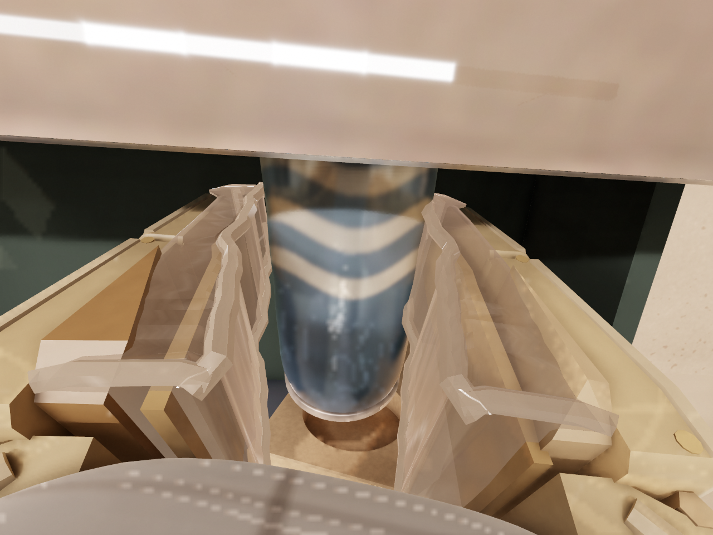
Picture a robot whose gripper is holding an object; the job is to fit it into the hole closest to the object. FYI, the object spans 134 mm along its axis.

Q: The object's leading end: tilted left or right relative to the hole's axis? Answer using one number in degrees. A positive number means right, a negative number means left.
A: 0
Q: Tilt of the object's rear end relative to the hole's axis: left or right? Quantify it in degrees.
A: 0°
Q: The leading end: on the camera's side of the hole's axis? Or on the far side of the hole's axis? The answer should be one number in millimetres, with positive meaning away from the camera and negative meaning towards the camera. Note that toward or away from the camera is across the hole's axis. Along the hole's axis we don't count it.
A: -16.5
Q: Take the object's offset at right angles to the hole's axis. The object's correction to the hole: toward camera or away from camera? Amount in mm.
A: Away from camera, 16.5 mm.
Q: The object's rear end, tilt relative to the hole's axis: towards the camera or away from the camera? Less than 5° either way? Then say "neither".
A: towards
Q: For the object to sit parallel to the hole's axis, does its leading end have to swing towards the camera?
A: yes
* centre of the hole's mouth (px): (355,408)
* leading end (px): (342,370)
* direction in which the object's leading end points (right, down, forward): [-0.04, 0.86, 0.51]
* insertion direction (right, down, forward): [-0.05, 0.96, 0.28]
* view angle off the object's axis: 41°
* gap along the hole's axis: 34.1 mm
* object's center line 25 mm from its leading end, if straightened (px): (344,319)
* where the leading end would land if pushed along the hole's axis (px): (340,431)
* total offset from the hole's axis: 18.0 mm
